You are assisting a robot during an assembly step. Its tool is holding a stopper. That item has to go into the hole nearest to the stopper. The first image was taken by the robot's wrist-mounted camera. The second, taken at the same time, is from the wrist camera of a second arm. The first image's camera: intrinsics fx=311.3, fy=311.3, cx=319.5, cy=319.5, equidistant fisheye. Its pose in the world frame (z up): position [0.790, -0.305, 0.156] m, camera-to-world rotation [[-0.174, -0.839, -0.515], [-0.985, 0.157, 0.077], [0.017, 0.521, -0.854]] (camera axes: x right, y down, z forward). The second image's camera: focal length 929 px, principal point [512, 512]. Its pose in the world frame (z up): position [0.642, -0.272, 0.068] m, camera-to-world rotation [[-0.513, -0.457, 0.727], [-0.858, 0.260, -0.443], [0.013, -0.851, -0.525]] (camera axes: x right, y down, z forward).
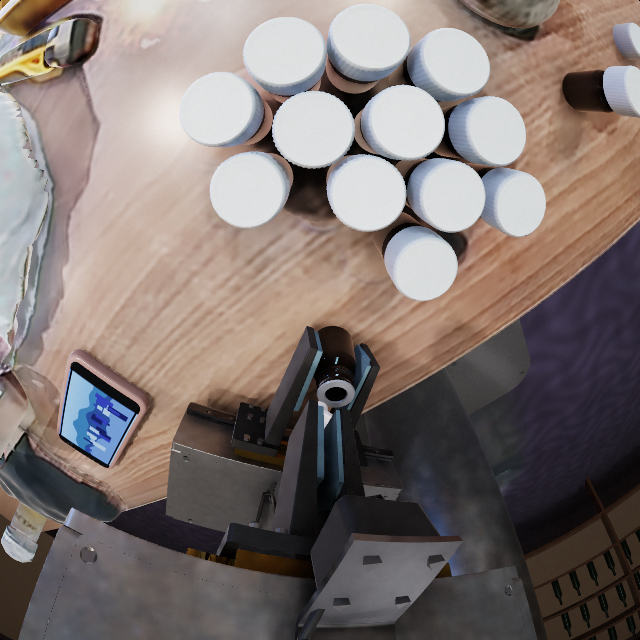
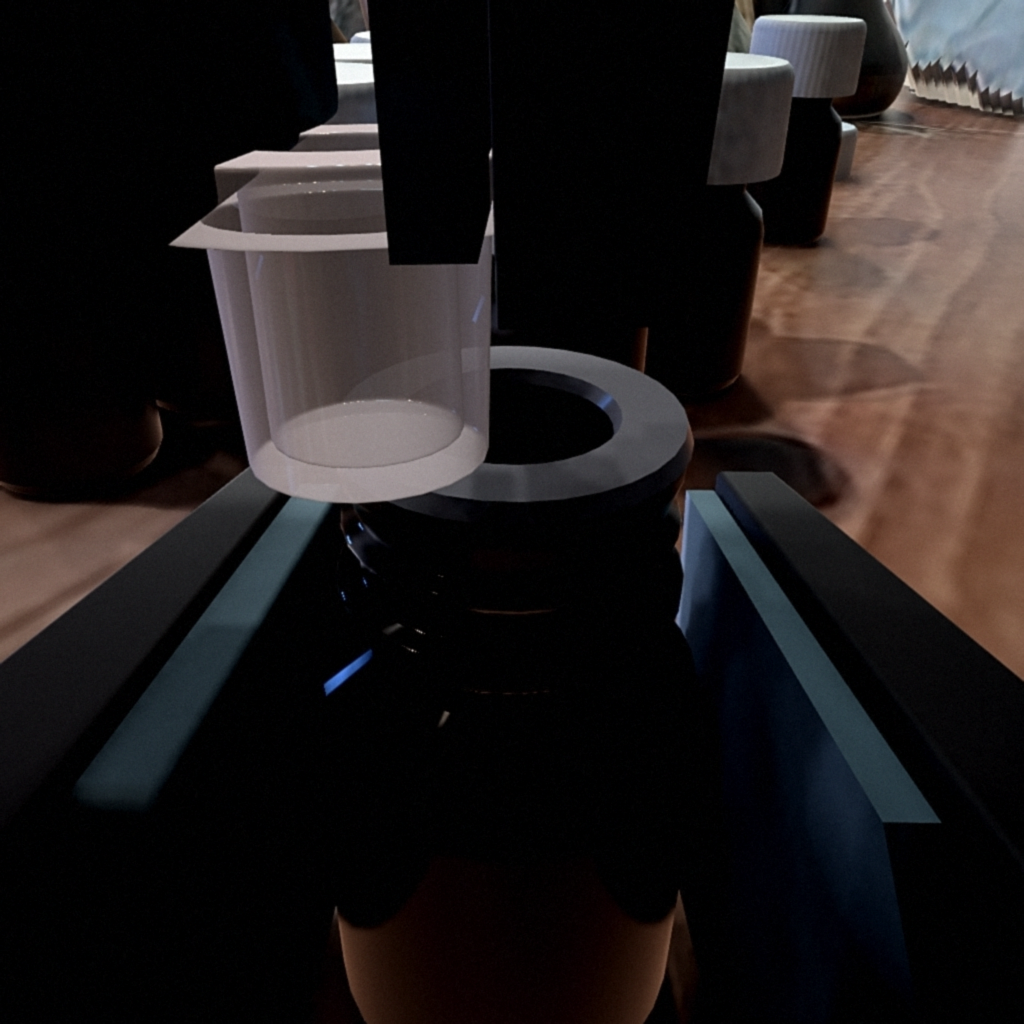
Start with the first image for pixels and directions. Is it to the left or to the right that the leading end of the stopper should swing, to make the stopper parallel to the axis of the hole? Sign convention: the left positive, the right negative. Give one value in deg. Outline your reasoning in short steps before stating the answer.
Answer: Leading end at [317, 408]
10 mm back along its center line: [318, 422]
If it were straight, that would be at [318, 423]
The difference has a component of 0.2 px to the right
At about 2.09 px/mm, that's 0.2 / 2.09 = 0.1 mm
Its tail end leans asin(0.1 / 10) = 1° that way, so its leading end points to the left
Answer: -1
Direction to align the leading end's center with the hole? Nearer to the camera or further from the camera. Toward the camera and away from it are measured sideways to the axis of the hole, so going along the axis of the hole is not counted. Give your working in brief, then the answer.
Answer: The first image: leading end at [317, 408], hole at [336, 395]
The second image: leading end at [371, 453], hole at [512, 412]
Let g be the gap along the axis, d the offset away from the first image's camera, and s the offset to the right in the first image
s ≈ -9.4 mm
In the first image it looks 6.1 mm out along the axis: 0.71 g + 0.7 d + 0.03 s = 6.1
In the second image it looks -1.8 mm out along the axis: 0.9 g - 0.39 d + 0.17 s = -1.8
Solving: g = 2.6 mm, d = 6.5 mm
Answer: nearer
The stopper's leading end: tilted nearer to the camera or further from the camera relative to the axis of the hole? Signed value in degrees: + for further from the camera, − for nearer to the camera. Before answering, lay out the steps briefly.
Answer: Leading end at [317, 408]
10 mm back along its center line: [318, 422]
If it were straight, that would be at [318, 423]
The difference has a component of 1.2 px nearer to the camera
At about 1.31 px/mm, that's 1.2 / 1.31 = 0.9 mm
Its tail end leans asin(0.9 / 10) = 5° that way, so its leading end points further from the camera
Answer: 5
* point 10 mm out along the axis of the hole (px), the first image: [337, 410]
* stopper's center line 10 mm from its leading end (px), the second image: [349, 208]
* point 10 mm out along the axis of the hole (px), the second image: [515, 219]
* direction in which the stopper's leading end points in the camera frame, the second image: [0.02, 0.89, 0.45]
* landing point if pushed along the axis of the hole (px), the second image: [375, 505]
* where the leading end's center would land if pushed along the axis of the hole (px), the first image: [317, 404]
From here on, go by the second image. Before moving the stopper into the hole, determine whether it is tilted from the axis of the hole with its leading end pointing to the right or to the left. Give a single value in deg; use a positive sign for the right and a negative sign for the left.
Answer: 1
